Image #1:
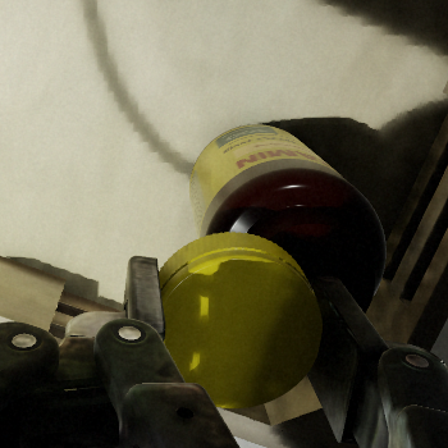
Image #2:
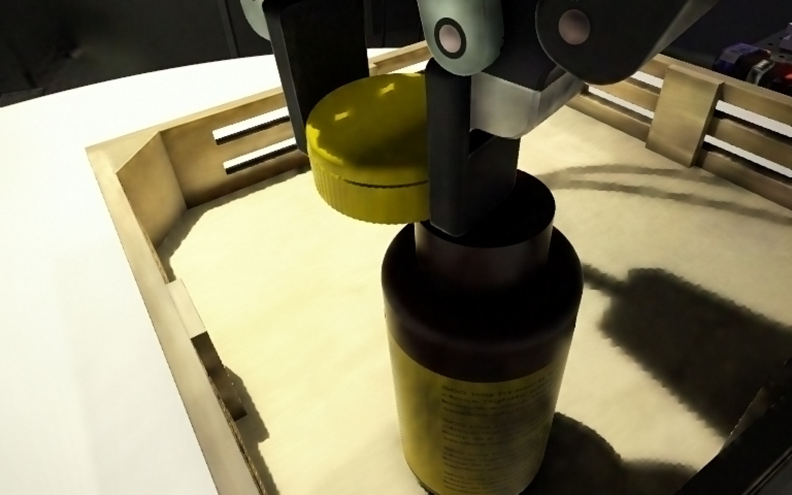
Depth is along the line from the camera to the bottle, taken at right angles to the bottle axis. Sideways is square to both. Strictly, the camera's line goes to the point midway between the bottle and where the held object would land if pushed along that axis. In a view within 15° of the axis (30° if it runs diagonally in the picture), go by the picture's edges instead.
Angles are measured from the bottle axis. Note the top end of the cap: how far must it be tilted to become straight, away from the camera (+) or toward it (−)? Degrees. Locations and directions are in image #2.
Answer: 4°
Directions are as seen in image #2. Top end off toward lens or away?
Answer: toward
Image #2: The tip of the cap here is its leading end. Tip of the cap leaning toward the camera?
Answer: No
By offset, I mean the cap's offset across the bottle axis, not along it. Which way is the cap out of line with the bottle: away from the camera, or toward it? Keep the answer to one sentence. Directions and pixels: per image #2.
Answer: It is out of line away from the camera.
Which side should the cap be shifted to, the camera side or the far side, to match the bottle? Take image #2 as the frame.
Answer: The camera side, 7.9 mm.
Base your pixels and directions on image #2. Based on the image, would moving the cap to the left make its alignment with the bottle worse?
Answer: Yes
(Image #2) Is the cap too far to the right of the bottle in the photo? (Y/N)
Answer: N
